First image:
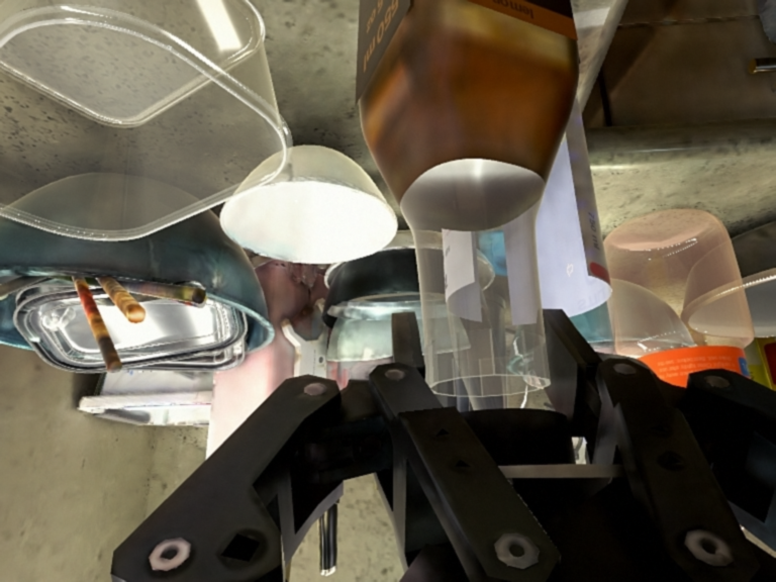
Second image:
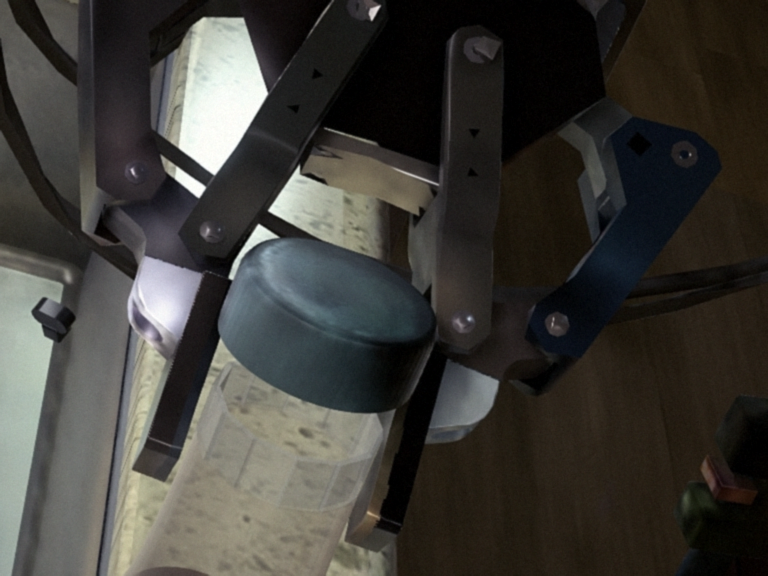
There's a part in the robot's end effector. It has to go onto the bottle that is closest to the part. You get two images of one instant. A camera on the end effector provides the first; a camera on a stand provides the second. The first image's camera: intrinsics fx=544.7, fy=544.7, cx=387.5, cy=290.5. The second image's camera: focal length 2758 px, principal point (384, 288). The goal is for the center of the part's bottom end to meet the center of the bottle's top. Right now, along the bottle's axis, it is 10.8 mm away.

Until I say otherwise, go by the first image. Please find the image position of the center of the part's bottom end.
(490, 424)
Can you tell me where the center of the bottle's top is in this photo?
(487, 386)
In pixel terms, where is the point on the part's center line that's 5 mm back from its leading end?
(492, 443)
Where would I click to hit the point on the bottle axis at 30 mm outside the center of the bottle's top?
(496, 499)
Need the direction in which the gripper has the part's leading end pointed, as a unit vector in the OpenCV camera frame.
[-0.03, -0.91, 0.41]
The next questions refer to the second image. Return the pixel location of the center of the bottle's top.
(299, 408)
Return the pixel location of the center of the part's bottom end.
(315, 355)
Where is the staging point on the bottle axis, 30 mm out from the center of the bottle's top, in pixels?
(349, 284)
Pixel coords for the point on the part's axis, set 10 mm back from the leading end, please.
(332, 312)
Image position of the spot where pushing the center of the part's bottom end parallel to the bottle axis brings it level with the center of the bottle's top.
(297, 399)
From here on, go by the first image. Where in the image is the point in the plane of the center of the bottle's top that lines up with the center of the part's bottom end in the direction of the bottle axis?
(487, 384)
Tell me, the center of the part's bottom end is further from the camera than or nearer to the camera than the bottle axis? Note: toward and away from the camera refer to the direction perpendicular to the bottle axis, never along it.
Nearer
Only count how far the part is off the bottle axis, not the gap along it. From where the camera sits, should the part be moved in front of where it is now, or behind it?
behind
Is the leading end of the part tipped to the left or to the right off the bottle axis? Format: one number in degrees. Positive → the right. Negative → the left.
-1
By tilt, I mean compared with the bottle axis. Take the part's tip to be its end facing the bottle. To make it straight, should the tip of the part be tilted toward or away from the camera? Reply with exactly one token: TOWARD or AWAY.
TOWARD
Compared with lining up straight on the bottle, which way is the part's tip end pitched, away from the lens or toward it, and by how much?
Away from the lens, 4°
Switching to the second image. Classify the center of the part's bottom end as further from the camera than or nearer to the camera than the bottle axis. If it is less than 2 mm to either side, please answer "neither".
Further
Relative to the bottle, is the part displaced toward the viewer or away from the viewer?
Away from the viewer
